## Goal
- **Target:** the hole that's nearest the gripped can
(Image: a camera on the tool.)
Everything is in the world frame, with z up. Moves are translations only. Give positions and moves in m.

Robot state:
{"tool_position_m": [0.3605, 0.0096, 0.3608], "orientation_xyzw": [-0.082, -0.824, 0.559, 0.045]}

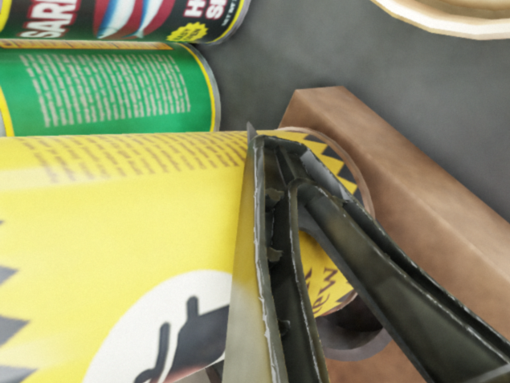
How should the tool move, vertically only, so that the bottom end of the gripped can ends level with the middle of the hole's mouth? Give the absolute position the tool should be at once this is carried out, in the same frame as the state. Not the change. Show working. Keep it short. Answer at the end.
Now at [0.3605, 0.0096, 0.3608]
Move by [0.0000, 0.0000, -0.0160]
x: 0.3605 + 0.0000 = 0.3605
y: 0.0096 + 0.0000 = 0.0096
z: 0.3608 - 0.0160 = 0.3448
Final answer: [0.3605, 0.0096, 0.3448]
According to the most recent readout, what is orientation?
[-0.082, -0.824, 0.559, 0.045]
